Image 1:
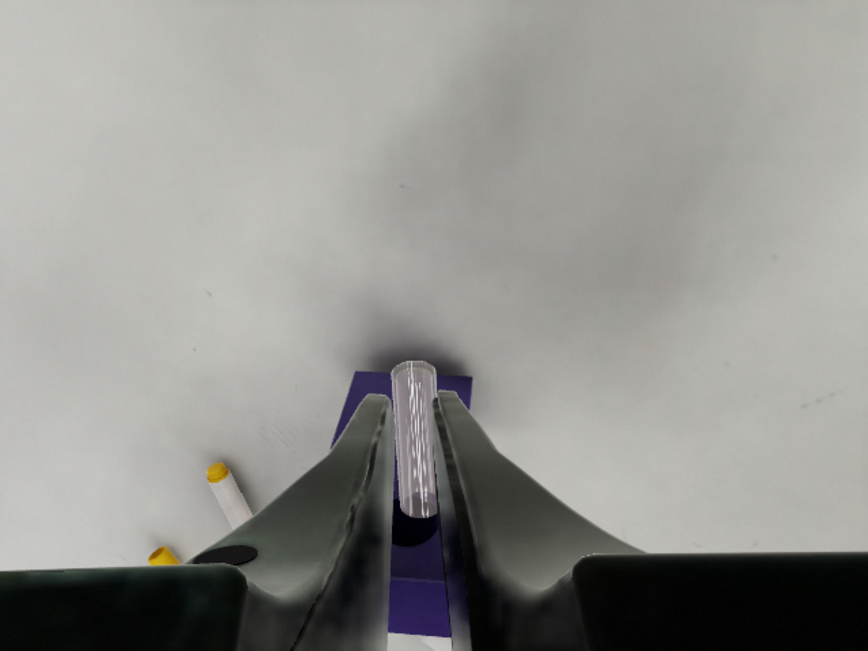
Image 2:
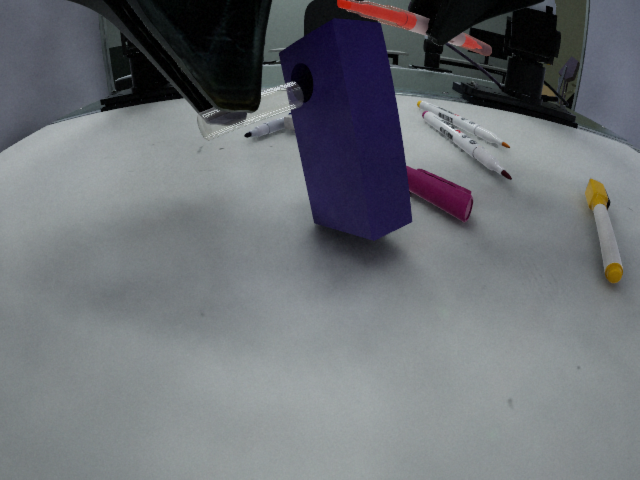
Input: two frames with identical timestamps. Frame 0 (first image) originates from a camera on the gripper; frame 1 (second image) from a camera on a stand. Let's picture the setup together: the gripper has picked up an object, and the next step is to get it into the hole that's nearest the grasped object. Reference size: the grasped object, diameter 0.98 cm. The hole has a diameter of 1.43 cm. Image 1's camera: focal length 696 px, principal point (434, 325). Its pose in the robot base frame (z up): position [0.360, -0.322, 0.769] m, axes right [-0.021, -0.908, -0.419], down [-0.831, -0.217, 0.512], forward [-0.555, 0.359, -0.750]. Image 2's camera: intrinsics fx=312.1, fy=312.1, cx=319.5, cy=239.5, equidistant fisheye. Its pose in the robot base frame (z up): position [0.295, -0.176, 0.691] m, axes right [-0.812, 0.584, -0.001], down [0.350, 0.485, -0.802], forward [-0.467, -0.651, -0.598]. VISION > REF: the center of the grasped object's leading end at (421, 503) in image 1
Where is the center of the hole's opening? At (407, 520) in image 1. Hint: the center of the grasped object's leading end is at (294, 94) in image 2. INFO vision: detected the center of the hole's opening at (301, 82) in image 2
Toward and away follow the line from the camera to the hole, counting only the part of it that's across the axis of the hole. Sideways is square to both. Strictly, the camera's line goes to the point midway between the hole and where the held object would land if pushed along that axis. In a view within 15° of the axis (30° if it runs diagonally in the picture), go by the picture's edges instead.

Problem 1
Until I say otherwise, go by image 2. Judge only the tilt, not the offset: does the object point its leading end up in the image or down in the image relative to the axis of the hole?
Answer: Up

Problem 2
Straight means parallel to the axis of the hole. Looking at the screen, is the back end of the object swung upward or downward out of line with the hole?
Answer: downward

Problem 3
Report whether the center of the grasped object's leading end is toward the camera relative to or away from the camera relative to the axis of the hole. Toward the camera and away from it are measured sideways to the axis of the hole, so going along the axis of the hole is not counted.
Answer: Away

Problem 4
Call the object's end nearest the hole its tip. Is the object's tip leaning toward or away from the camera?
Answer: It's leaning away from the camera.

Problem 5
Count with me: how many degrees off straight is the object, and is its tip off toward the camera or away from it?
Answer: 3.2 degrees, away from the camera.
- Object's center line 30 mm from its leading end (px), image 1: (414, 390)
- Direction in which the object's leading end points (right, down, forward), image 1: [0.04, 0.90, 0.43]
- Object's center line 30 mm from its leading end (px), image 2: (217, 121)
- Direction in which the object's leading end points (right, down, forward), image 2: [0.76, -0.48, 0.44]
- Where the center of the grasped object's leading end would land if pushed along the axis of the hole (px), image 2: (299, 94)
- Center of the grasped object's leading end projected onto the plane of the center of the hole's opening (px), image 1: (421, 509)
